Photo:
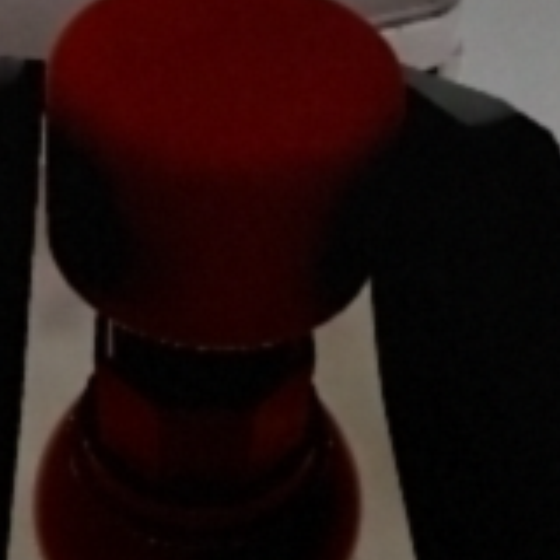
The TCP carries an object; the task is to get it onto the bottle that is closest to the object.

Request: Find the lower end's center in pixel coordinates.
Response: x=211, y=231
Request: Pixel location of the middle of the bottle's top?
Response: x=204, y=322
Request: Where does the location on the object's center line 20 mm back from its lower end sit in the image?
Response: x=229, y=49
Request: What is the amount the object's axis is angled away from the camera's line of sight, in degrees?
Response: 49 degrees
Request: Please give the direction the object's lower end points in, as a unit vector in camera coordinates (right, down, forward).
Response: [-0.04, 0.84, 0.54]
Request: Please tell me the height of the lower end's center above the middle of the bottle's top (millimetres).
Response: 19 mm
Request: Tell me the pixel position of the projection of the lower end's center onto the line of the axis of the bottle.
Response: x=209, y=192
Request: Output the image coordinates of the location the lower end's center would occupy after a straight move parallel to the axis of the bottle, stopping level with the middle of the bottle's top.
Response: x=206, y=361
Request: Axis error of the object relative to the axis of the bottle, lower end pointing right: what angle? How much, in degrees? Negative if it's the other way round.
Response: -3
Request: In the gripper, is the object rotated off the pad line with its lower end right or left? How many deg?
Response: 0 degrees
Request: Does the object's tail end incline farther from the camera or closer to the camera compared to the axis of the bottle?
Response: Farther
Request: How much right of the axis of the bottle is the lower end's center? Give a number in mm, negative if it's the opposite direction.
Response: 0
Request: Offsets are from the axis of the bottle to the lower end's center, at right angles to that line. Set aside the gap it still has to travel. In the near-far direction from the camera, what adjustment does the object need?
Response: Move it farther from the camera.
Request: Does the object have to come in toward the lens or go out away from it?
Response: out
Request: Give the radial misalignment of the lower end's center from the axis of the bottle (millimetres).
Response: 5 mm
